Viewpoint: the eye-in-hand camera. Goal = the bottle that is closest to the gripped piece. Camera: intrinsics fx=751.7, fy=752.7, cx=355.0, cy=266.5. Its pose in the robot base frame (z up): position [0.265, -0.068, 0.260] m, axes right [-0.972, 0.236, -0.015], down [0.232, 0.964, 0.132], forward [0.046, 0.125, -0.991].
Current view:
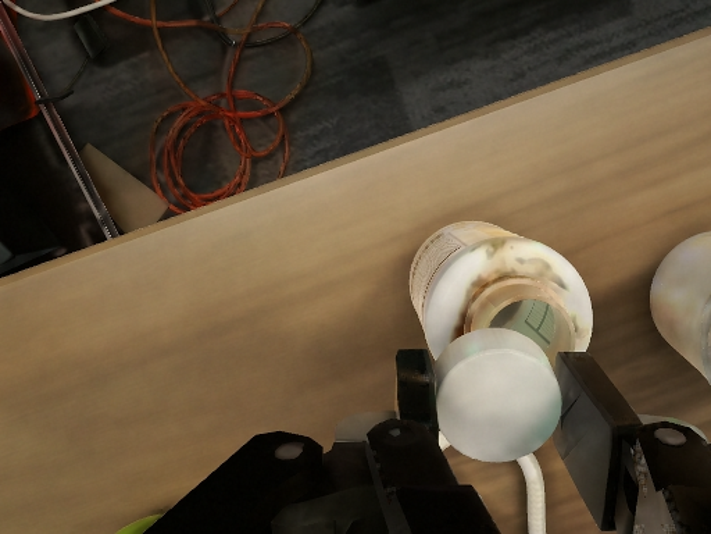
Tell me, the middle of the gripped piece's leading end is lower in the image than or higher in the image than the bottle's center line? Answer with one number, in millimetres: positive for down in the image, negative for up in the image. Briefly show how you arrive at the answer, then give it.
Leading end at [490, 383], bottle at [528, 341]
Gap along the axis ≈ 3.2 mm
Pushed straight on, it lands at [488, 379]
Its miss has a component of 38.7 px down in the image
Scale that way ≈ 4.33 px/mm
Offset = 38.7 / 4.33 = 8.9 mm
Final answer: 8.9
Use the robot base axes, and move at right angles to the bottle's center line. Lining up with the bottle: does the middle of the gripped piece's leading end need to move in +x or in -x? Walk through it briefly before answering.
Move right ≈ 8.7 mm, along [-0.97, 0.24, 0.00]
Move down in the image ≈ -8.9 mm, along [0.24, 0.97, 0.00]
x: 8.7 × -0.97 + -8.9 × 0.24 = -10.6 mm
Final answer: -x
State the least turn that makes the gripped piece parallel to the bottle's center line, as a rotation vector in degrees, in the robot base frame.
[9, -3, 0]
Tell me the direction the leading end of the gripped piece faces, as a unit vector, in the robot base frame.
[-0.05, -0.16, -0.99]
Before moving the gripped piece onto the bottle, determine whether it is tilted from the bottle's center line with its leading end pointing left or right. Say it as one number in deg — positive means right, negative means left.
1
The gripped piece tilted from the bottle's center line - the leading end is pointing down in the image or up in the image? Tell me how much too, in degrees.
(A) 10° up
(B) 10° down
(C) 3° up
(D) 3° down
A
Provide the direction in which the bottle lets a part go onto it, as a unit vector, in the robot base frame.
[0.00, 0.00, -1.00]
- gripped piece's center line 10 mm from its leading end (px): [497, 405]
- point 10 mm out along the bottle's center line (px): [538, 352]
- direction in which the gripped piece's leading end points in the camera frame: [0.03, -0.30, 0.95]
